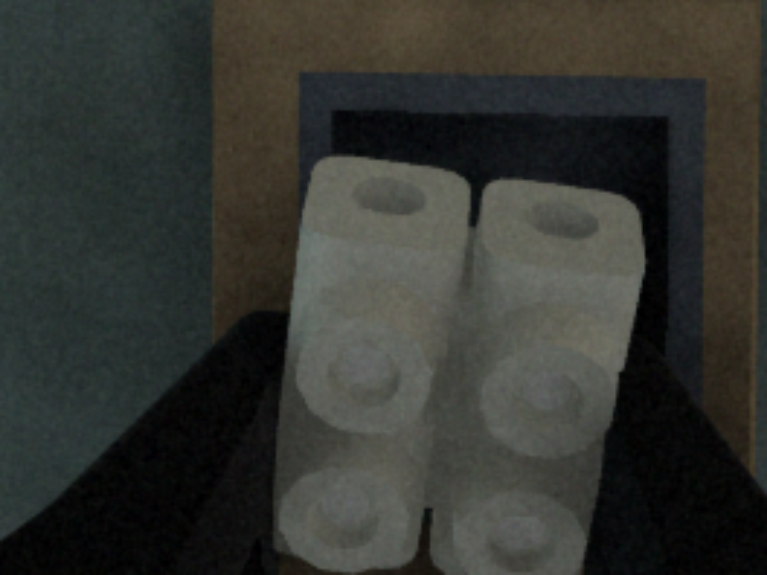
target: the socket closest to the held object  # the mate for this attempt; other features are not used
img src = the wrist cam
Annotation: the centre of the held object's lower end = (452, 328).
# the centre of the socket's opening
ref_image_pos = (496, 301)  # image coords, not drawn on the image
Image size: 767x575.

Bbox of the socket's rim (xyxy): [331, 110, 668, 498]
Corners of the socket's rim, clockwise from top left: (332, 110), (668, 117), (665, 498), (331, 478)
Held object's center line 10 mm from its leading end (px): (446, 417)
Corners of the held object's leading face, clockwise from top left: (320, 151), (634, 195), (574, 490), (284, 451)
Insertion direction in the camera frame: [0.17, -0.04, 0.98]
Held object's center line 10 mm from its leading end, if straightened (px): (424, 363)
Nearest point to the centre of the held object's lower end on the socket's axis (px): (476, 328)

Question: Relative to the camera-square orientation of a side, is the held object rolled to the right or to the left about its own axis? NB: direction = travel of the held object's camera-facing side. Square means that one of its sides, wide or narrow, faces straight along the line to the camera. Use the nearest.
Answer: Right

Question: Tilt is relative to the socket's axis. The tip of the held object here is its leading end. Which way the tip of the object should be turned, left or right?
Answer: It should be turned to the right.

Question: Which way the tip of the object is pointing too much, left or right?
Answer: It points too much to the left.

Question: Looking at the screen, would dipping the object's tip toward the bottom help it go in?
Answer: Yes

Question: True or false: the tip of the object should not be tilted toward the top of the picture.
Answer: True

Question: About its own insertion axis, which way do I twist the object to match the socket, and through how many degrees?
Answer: Counterclockwise, through 10 degrees.

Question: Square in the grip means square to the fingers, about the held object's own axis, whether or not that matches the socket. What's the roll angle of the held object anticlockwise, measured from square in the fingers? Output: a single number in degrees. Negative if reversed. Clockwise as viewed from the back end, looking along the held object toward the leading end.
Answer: -5
